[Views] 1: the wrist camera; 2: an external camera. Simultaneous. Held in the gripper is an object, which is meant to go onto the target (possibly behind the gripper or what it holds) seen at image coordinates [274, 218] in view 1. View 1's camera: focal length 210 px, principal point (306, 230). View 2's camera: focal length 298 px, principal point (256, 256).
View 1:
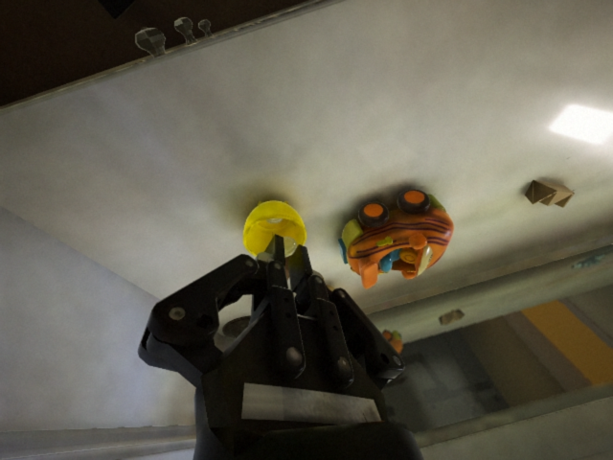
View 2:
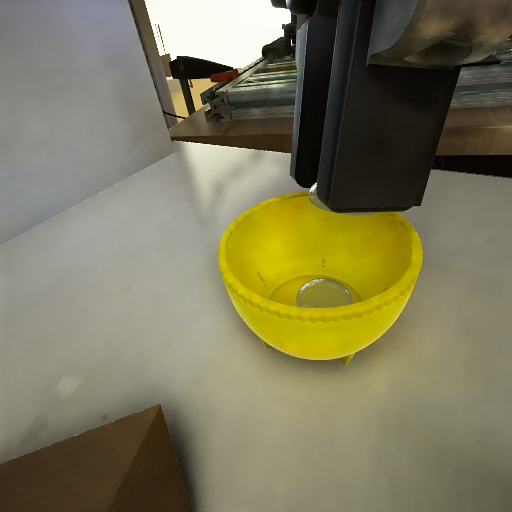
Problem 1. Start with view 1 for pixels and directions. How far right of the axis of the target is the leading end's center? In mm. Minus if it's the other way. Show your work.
Leading end at (285, 245), target at (274, 218)
Gap along the axis ≈ 36.2 mm
Pushed straight on, it lands at (280, 217)
Its miss has a component of 6.3 px right
Scale that way ≈ 1.02 px/mm
Offset = 6.3 / 1.02 = 6.2 mm
So: +6.2
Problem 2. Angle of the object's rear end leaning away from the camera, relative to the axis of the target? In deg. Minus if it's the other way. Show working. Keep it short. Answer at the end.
Leading end at (285, 245)
10 mm back along its center line: (286, 252)
If it were straight, that would be at (286, 254)
The difference has a component of 1.9 px closer to the camera
At about 0.75 px/mm, that's 1.9 / 0.75 = 2.5 mm
Its rear end leans asin(2.5 / 10) = 14° that way, so its leading end points farther from the camera
So: -14
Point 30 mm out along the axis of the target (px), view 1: (277, 241)
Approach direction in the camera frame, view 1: [-0.19, -0.70, 0.69]
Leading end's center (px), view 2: (346, 205)
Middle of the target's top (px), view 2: (324, 289)
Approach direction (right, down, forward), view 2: [0.13, 0.76, 0.63]
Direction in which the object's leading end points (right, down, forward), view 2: [-0.04, 0.88, 0.48]
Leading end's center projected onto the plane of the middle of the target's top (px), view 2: (339, 298)
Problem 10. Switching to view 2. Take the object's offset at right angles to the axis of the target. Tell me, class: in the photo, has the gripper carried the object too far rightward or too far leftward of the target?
It has carried it too far rightward.
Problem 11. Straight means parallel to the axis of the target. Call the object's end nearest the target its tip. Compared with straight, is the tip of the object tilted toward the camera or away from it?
The tip is tilted 13° toward the camera.
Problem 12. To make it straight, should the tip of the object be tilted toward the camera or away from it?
The tip should be tilted 13° away from the camera.
